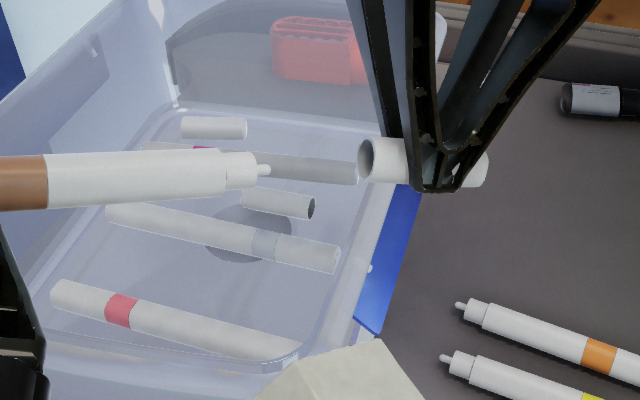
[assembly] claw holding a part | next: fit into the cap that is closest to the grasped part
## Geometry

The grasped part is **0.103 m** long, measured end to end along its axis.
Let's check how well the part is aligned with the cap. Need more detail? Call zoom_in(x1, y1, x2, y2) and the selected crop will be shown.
zoom_in(110, 60, 420, 370)
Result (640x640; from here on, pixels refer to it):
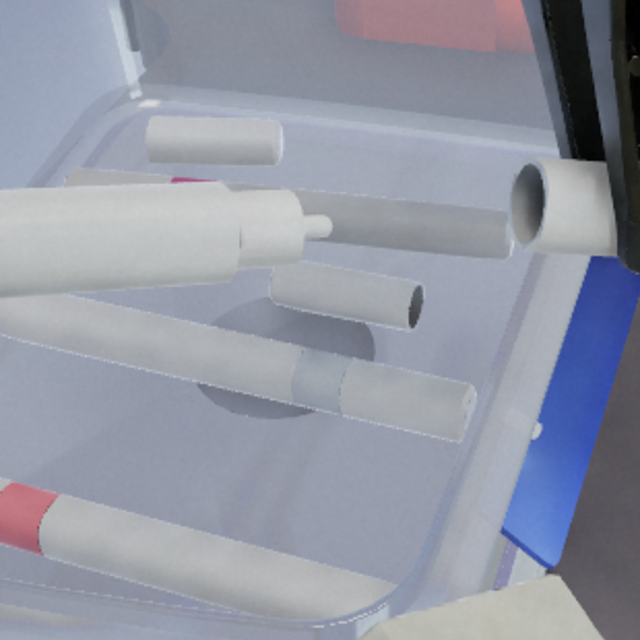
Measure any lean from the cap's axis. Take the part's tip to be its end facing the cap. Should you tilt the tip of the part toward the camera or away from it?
toward
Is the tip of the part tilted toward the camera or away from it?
away
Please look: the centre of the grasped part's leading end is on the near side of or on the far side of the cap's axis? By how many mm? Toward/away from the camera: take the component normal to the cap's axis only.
Far side, 6.6 mm
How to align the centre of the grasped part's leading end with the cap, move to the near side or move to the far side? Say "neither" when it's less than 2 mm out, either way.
Near side
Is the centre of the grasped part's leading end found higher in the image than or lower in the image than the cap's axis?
Lower
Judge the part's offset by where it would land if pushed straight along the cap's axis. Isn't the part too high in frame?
No
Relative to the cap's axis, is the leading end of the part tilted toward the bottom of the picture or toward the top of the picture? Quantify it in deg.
Up, 5.9 degrees
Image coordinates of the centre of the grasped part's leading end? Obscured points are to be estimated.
(331, 225)
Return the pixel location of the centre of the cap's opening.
(527, 204)
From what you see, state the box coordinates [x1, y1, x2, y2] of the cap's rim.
[511, 163, 544, 243]
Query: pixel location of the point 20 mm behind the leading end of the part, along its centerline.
(190, 233)
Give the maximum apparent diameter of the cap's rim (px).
80 px
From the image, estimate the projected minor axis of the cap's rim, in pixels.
32 px
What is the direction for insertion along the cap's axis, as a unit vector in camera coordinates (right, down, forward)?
[0.94, 0.04, 0.35]
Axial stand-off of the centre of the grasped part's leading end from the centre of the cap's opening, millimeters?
25.7 mm
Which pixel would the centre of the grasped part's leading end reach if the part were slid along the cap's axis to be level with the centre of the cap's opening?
(506, 236)
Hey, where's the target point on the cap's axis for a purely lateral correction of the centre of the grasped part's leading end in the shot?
(348, 191)
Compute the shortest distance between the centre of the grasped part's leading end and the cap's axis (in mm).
8.1 mm
